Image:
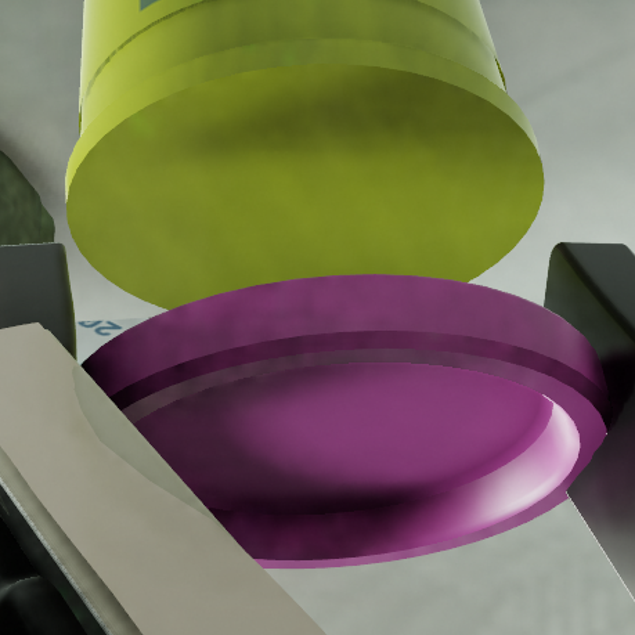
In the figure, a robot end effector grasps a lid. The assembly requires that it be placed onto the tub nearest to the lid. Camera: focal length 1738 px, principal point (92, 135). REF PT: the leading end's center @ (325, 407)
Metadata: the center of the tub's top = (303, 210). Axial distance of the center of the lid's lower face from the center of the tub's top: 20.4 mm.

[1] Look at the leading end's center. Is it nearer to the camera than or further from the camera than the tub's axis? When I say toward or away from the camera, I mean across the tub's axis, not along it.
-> Further
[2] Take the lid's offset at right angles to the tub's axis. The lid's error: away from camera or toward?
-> Away from the camera.
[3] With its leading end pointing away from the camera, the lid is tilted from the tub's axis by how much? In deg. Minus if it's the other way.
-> -1
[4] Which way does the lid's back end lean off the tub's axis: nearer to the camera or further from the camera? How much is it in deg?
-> 1 deg further
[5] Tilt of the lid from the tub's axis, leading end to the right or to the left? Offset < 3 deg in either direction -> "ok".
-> ok
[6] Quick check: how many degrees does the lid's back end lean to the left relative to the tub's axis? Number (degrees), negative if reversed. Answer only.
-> -1
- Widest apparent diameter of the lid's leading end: 550 px
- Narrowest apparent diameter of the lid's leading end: 236 px
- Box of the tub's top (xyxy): [66, 64, 544, 326]
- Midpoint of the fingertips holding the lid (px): (301, 320)
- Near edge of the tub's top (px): (290, 64)
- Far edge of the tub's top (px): (313, 326)
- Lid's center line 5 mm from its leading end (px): (331, 458)
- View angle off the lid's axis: 65 deg
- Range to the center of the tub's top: 17.2 cm
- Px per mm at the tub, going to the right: 10.3
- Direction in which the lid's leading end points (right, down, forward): [-0.03, -0.82, 0.56]
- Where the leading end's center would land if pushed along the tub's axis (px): (308, 221)
